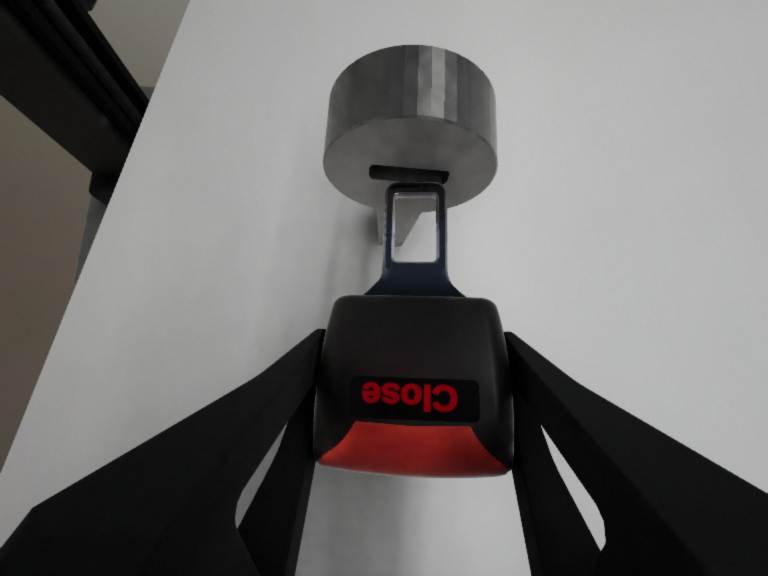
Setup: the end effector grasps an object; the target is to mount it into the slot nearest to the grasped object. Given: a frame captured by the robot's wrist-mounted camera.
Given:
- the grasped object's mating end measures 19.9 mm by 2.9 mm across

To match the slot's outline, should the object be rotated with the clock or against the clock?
with
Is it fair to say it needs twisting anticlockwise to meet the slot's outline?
No
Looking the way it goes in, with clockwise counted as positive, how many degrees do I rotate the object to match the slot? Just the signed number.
+8
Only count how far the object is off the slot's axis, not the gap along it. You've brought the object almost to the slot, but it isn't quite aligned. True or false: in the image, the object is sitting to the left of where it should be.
False
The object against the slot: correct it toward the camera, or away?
toward the camera
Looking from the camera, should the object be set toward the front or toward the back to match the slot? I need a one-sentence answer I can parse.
It should be set toward the front.
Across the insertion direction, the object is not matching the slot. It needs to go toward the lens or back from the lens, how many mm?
Toward the lens, 3.4 mm.
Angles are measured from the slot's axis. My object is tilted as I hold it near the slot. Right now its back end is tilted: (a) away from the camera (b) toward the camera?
b
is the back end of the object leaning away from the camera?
no
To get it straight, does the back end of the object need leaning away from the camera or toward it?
Away from the camera
